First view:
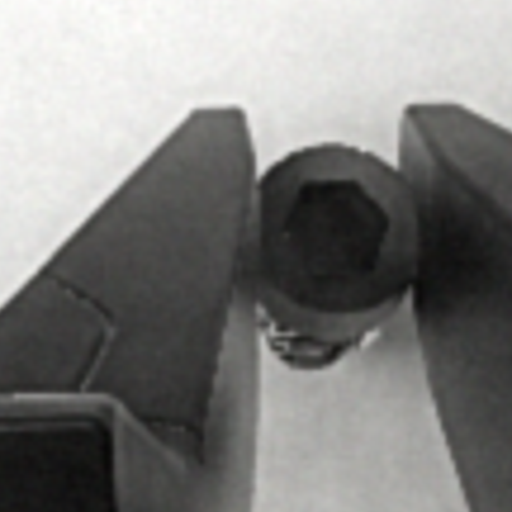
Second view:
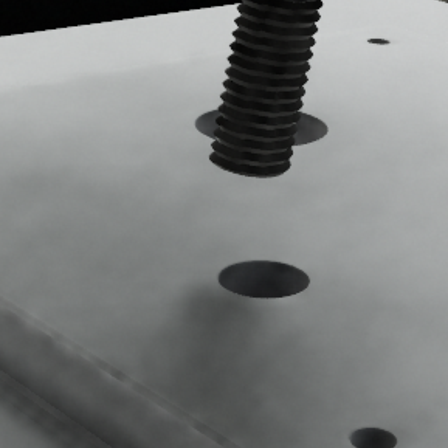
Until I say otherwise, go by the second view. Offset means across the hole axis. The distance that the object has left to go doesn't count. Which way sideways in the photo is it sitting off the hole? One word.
left
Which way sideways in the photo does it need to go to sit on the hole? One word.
right
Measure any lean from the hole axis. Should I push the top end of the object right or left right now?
Left
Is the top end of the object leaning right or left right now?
Right
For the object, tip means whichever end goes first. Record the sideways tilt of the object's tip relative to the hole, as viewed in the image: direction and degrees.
Left, 7.8°
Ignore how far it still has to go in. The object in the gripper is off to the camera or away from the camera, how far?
Away from the camera, 5.3 mm.
